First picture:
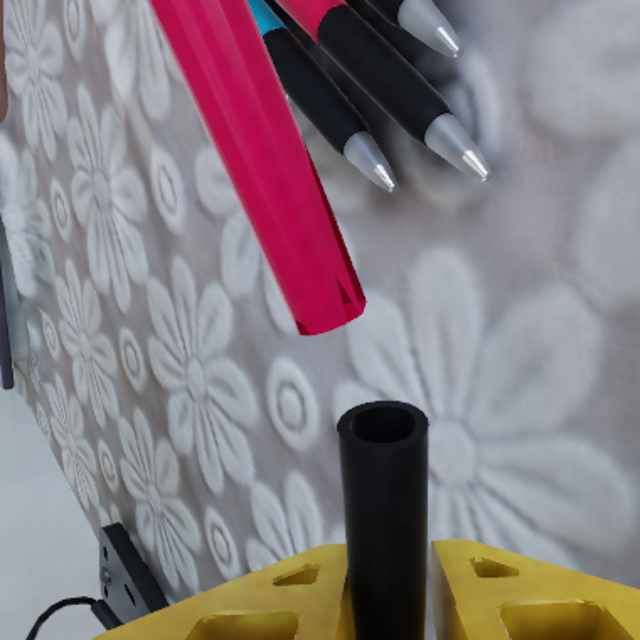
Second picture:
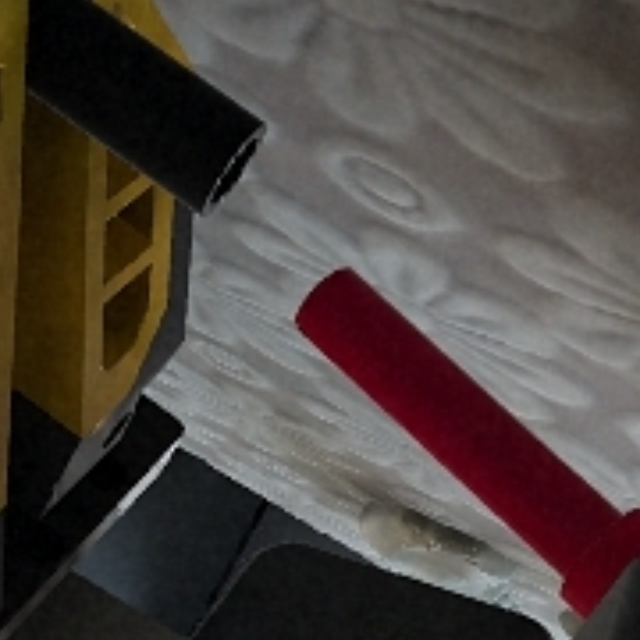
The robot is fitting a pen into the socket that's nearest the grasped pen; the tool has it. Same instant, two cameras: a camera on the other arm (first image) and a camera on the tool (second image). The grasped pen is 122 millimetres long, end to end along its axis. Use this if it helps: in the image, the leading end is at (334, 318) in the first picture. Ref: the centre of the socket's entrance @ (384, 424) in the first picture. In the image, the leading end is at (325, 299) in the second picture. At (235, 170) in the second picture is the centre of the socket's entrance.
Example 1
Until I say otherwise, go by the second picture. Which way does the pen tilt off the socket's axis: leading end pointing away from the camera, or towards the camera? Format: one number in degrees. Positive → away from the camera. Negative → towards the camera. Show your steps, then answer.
If it were straight, the pen would be seen about 86° from end-on
It's seen about 67° from end-on
Its rear end leans 86 - 67 = 19° towards the camera, so its leading end points away from the camera
Final answer: 19
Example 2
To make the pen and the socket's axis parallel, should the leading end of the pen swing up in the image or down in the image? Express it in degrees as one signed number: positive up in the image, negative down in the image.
-6
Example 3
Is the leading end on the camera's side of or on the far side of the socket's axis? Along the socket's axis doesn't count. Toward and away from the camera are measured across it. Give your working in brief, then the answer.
The second picture: leading end at (325, 299), socket at (235, 170)
The first picture: leading end at (334, 318), socket at (384, 424)
Let g be the gap along the axis, d the offset away from the second picture's camera, and s the offset downward in the second picture
s ≈ 4.9 mm
In the second picture it looks 13.4 mm out along the axis: 0.99 g + 0.16 d = 13.4
In the first picture it looks -4.5 mm across the axis (right is positive): 0.82 d - 0.57 s = -4.5
Solving: g = 13.9 mm, d = -2.1 mm
Final answer: Camera's side
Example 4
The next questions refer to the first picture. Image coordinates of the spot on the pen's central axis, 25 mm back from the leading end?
(221, 51)
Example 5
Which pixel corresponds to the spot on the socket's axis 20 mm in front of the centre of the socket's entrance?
(378, 246)
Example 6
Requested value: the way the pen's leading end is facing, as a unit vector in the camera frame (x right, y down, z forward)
[0.36, 0.86, 0.35]
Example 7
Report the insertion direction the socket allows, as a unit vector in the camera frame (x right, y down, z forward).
[0.04, 0.88, 0.48]
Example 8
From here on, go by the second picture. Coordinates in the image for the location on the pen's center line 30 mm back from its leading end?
(559, 513)
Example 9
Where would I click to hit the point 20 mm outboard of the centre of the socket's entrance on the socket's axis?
(410, 296)
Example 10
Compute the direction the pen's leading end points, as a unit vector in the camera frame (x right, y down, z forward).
[-0.71, -0.65, 0.28]
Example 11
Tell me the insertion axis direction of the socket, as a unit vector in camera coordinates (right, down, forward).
[-0.81, -0.58, -0.05]
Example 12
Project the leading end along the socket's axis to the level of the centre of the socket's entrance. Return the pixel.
(201, 211)
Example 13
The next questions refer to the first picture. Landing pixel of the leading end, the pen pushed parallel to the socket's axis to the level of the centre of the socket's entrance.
(342, 439)
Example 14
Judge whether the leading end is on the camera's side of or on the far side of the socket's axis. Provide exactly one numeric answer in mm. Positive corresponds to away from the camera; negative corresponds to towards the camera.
-2.6
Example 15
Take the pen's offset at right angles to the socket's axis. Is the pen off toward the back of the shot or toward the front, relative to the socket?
Toward the front
